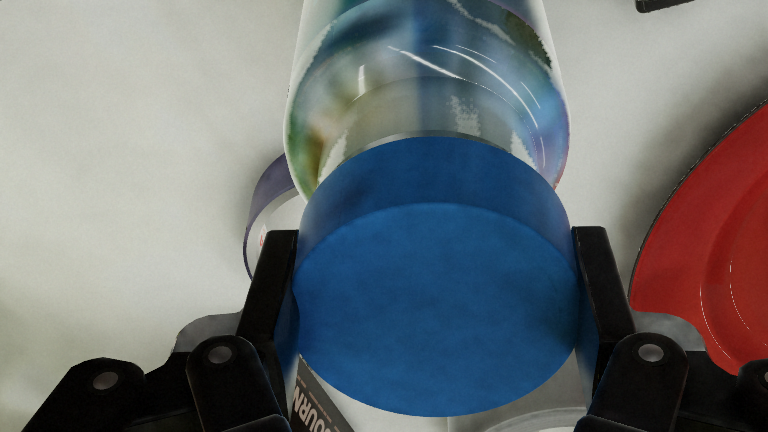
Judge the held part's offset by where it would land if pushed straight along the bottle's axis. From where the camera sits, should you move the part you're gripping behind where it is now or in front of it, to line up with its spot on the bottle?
In front
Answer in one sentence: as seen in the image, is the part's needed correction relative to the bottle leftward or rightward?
Its needed correction is leftward.
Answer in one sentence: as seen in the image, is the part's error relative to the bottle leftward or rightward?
Its error is rightward.
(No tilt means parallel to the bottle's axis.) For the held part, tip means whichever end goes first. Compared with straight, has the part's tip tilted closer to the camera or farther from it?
Farther from the camera.
